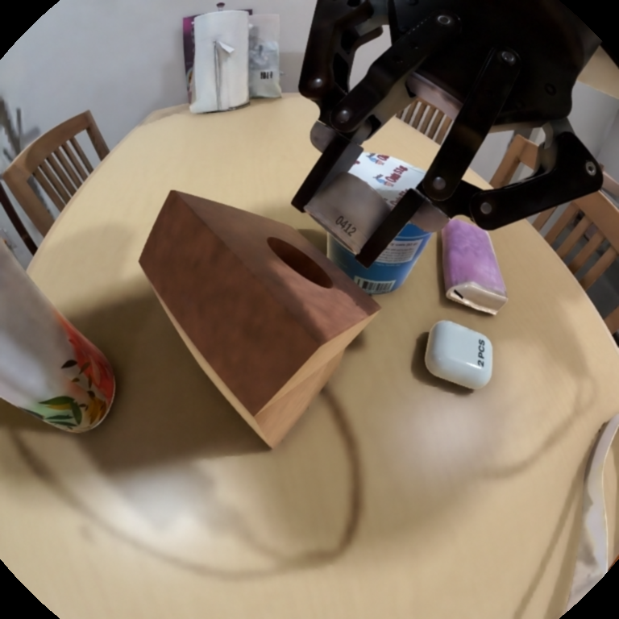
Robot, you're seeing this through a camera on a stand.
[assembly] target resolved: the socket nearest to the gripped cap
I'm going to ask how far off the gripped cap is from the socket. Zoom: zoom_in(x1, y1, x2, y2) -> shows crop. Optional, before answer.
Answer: zoom_in(240, 180, 400, 340)
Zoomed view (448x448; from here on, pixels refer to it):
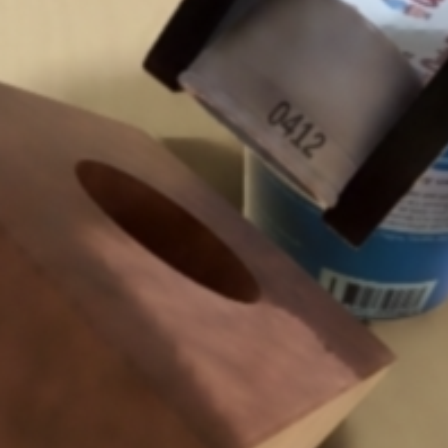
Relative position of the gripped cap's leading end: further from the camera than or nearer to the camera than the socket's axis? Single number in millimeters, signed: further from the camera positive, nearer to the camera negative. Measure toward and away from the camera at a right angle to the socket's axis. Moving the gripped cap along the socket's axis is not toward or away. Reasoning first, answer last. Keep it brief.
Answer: Leading end at (256, 148), socket at (170, 228)
Gap along the axis ≈ 15.8 mm
Pushed straight in, it lands at (194, 227)
Its miss has a component of 15.6 px further from the camera
Scale that way ≈ 1.5 px/mm
Offset = 15.6 / 1.5 = 10.4 mm
Answer: 10.4
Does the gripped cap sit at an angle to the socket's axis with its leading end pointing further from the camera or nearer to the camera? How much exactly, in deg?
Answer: 9° nearer
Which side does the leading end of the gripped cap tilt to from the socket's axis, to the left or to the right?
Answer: left
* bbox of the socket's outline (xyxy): [74, 159, 260, 303]
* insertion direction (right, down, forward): [-0.60, 0.72, 0.35]
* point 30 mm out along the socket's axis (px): (300, 63)
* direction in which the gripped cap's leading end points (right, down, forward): [-0.65, 0.73, 0.20]
